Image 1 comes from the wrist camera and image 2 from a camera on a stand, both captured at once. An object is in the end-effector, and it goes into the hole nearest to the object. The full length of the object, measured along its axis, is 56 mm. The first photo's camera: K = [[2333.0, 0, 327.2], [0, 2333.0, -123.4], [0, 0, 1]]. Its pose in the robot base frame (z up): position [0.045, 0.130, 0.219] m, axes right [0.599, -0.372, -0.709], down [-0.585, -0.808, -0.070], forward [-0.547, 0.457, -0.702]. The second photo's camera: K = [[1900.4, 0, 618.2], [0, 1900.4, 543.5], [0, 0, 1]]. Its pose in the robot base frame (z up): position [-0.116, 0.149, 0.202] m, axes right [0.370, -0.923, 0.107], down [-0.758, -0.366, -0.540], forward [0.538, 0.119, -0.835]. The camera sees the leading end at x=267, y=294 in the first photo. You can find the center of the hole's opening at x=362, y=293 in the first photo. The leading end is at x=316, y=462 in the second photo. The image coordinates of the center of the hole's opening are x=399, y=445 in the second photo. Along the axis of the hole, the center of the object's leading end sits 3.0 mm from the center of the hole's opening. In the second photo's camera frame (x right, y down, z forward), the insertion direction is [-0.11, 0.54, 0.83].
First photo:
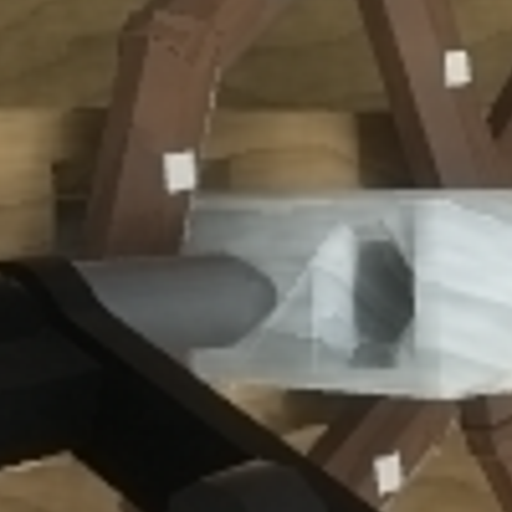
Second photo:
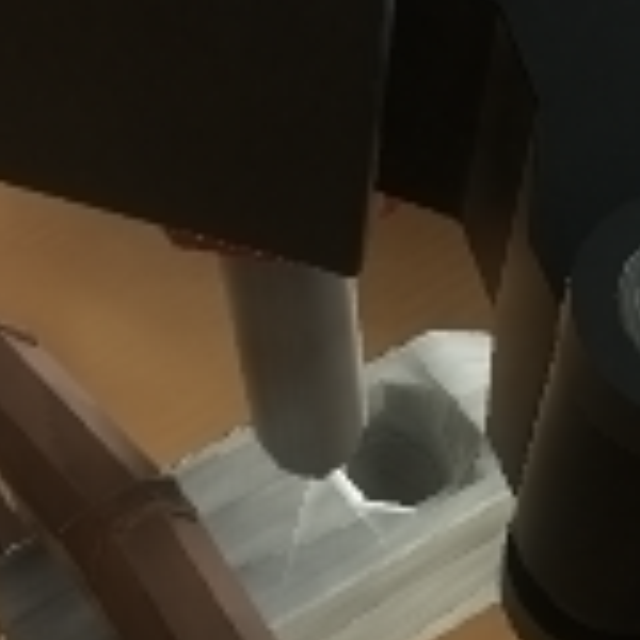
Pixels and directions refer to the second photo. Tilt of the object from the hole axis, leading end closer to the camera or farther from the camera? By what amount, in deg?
3 degrees farther

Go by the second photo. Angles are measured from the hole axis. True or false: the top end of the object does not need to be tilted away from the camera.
False

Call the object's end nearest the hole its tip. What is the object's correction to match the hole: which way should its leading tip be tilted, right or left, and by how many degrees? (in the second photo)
Left, 3 degrees

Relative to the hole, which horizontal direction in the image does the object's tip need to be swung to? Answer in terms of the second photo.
Left

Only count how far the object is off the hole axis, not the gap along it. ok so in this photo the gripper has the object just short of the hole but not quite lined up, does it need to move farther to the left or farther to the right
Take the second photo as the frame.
farther to the right

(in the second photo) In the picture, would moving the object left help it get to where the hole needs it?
No

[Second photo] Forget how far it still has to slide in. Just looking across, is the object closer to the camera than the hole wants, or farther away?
closer

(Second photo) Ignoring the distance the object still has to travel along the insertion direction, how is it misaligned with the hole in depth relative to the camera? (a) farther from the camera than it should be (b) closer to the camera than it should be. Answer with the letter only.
b
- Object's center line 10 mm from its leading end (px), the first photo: x=146, y=305
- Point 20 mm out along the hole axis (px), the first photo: x=129, y=311
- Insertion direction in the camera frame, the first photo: [0.71, 0.07, 0.70]
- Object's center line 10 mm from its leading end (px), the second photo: x=301, y=364
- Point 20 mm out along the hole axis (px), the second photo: x=403, y=222
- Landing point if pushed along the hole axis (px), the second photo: x=318, y=491
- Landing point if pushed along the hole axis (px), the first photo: x=300, y=292
